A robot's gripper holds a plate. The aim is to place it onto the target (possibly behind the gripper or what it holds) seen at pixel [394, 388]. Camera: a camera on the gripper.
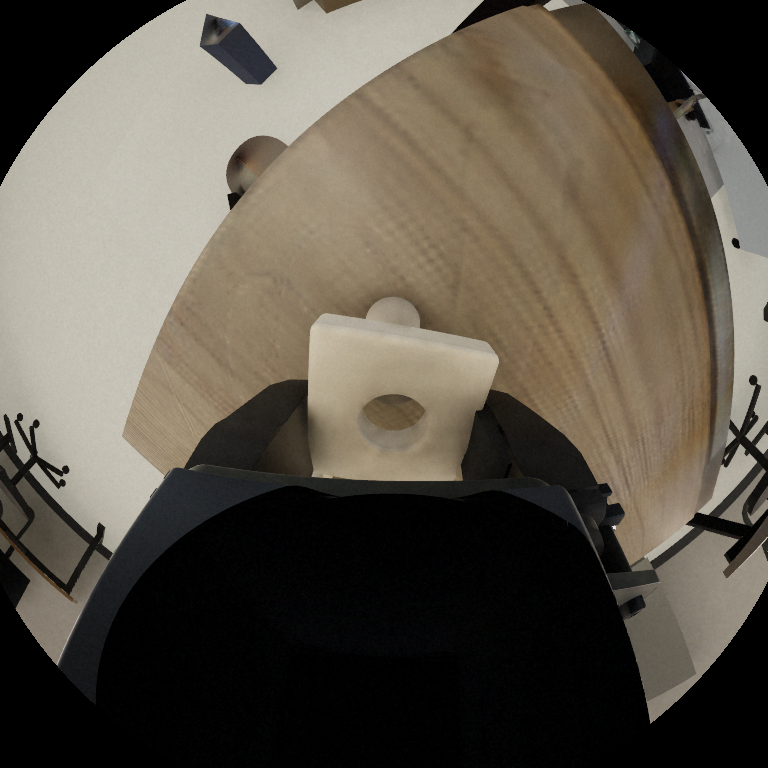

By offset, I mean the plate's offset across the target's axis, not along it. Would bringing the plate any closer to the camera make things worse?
No

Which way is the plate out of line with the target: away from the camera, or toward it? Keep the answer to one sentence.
It is out of line away from the camera.

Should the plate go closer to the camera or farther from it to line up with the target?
Closer

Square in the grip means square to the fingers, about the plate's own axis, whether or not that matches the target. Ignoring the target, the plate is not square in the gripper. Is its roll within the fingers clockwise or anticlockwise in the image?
Clockwise

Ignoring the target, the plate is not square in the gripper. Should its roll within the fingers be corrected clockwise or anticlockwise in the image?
Anticlockwise

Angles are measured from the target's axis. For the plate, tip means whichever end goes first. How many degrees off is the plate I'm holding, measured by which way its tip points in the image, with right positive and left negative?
2°

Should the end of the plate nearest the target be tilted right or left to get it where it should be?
left

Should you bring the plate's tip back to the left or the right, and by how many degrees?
The left, 2°
